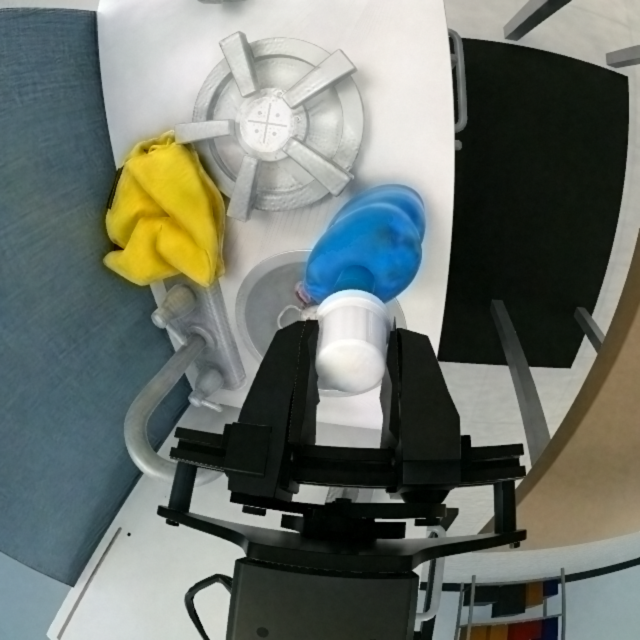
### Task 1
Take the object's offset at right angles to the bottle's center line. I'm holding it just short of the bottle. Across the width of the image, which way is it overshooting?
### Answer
To the right.
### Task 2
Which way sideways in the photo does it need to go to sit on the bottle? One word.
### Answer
left
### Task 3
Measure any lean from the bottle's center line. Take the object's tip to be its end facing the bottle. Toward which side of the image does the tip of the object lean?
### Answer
Left
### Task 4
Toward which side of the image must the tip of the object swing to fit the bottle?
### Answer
Right
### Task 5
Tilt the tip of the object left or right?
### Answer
Right
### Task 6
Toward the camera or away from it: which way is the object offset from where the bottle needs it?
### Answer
Toward
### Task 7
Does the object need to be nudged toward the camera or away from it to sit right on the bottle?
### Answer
Away from it
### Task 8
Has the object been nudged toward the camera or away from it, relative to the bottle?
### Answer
Toward it
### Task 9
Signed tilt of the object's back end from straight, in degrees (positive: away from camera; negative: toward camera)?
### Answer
-2.3°
